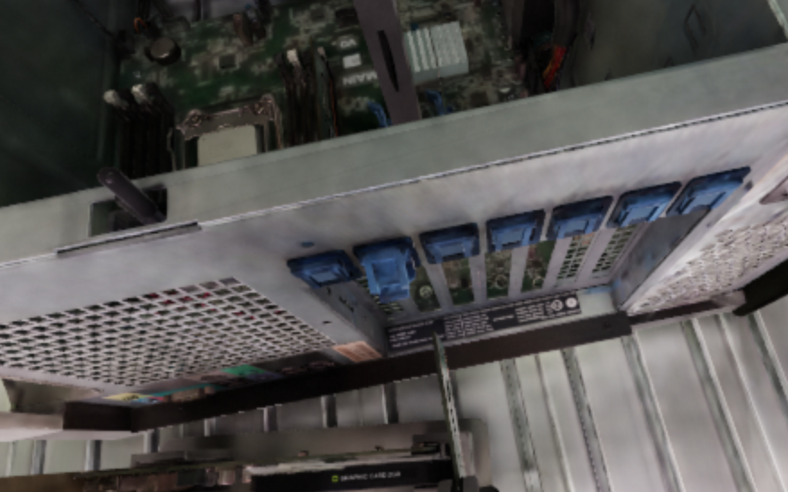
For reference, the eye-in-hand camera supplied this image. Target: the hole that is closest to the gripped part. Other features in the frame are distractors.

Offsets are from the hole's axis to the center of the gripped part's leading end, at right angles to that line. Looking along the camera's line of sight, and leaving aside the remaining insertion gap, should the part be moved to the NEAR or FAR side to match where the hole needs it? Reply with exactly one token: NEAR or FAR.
NEAR
